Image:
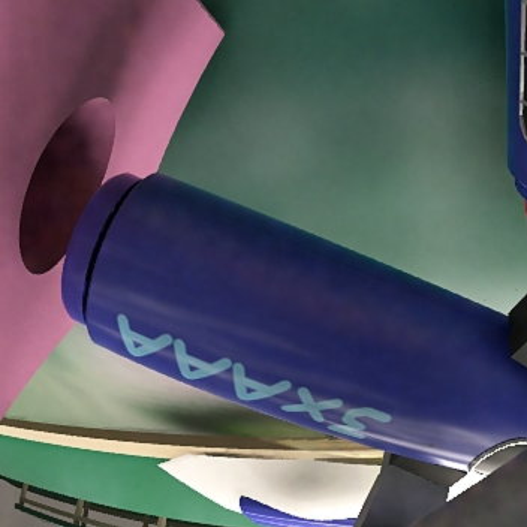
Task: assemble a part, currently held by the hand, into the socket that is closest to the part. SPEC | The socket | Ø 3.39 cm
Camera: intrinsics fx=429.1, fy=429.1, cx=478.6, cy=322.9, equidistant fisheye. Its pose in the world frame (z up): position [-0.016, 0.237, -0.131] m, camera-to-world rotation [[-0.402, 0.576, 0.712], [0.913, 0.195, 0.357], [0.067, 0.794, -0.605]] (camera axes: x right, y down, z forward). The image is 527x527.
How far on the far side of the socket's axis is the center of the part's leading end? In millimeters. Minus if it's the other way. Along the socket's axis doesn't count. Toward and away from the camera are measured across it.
-0.9
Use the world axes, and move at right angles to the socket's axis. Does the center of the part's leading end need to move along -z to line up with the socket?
yes
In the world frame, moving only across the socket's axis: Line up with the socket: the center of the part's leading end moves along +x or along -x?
-x
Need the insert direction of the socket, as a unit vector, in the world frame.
[-0.27, -0.96, 0.00]
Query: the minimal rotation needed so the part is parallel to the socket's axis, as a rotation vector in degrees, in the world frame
[0, 0, -1]
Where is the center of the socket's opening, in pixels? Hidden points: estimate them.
(70, 186)
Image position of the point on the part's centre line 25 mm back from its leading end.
(205, 291)
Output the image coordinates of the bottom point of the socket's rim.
(37, 274)
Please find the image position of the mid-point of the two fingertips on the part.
(486, 367)
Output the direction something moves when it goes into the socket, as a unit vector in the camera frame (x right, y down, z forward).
[-0.77, -0.34, -0.54]
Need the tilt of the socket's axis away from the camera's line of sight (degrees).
65.2
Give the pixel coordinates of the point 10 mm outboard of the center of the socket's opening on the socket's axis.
(110, 205)
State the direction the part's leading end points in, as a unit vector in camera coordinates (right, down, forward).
[-0.78, -0.34, -0.52]
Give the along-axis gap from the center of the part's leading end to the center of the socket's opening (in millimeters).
9.4
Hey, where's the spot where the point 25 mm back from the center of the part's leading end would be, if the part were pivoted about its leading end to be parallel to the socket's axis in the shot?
(205, 291)
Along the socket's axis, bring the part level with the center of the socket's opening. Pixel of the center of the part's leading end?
(52, 224)
